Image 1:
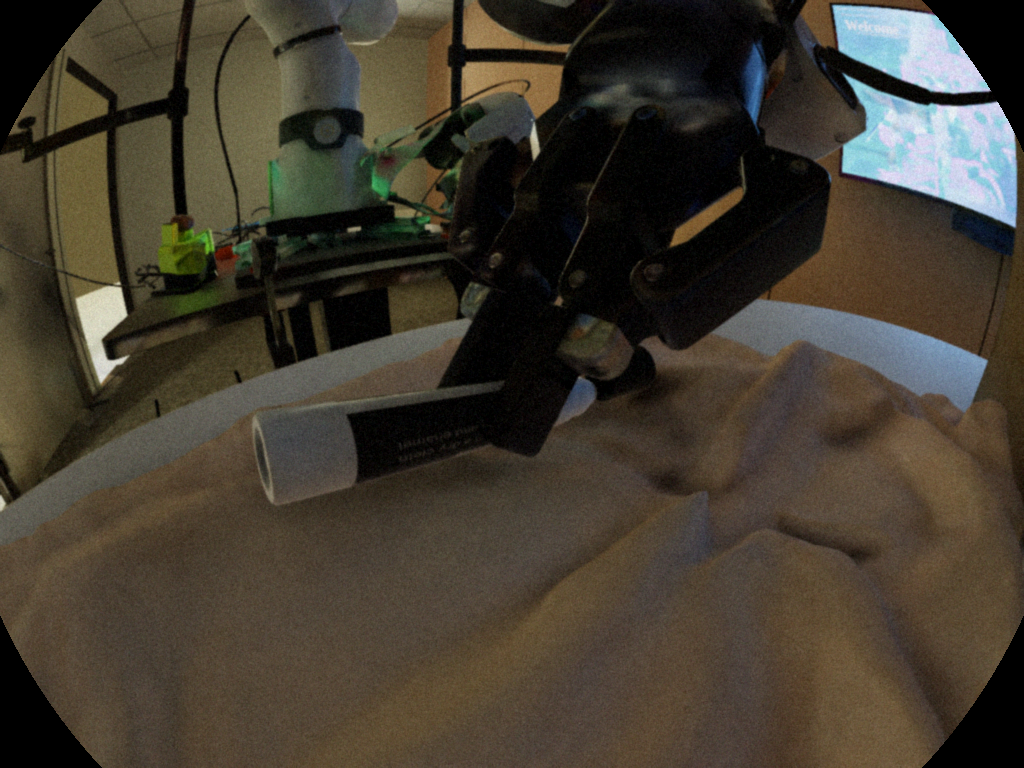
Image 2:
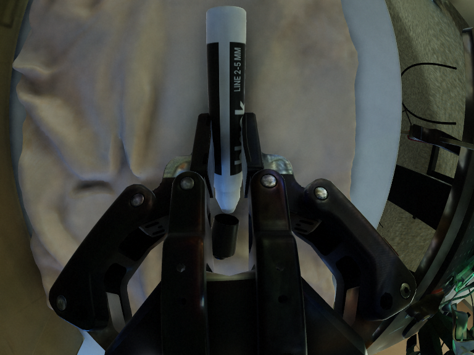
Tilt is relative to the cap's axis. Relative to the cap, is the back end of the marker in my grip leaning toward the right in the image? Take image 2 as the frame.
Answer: No

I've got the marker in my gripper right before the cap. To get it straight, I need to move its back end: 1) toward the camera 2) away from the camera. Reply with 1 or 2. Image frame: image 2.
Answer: 2

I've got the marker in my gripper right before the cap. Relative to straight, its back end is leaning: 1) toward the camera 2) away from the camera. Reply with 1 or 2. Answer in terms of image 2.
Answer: 1

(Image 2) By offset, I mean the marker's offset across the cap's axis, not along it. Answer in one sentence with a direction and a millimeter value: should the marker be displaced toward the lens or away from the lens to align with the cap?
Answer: It should be displaced 3 mm toward the lens.

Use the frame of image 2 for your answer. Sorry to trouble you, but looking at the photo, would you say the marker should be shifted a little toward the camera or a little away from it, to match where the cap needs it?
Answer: toward

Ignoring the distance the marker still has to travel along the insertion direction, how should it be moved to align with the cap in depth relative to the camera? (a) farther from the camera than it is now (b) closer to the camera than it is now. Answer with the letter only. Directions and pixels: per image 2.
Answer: b
